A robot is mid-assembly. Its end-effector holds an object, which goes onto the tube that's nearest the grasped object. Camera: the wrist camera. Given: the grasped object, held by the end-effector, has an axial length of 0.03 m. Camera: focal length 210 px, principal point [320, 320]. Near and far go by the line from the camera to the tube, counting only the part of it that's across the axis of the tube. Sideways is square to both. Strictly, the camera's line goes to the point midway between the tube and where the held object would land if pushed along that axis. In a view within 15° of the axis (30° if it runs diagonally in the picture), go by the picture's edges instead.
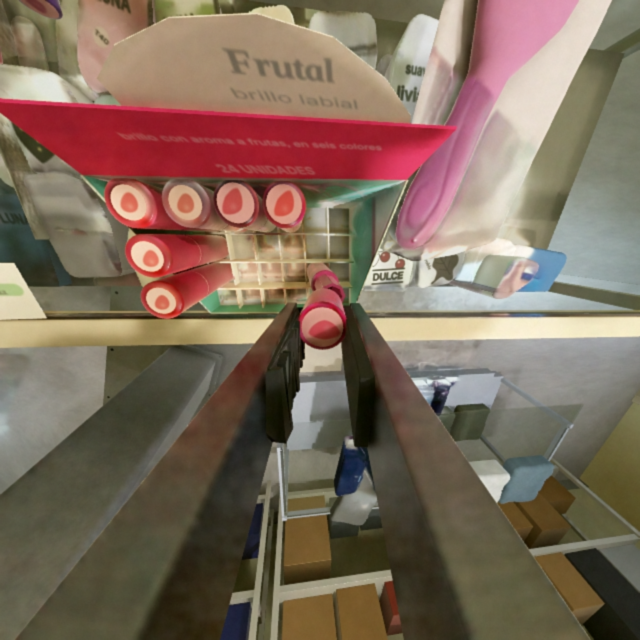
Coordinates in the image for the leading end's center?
[323, 306]

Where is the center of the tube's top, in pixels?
[332, 296]

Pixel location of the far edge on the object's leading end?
[331, 322]

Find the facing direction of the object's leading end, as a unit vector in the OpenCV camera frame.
[0.03, -0.29, 0.96]

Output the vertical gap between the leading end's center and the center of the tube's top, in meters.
0.0043 m

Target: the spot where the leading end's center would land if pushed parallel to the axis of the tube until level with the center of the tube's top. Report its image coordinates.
[322, 303]

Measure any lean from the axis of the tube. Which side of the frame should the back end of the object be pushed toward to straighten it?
Right

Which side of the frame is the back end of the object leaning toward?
Left

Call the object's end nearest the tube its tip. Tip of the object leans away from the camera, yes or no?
Yes

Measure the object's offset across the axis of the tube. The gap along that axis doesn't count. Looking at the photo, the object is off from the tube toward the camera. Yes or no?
No
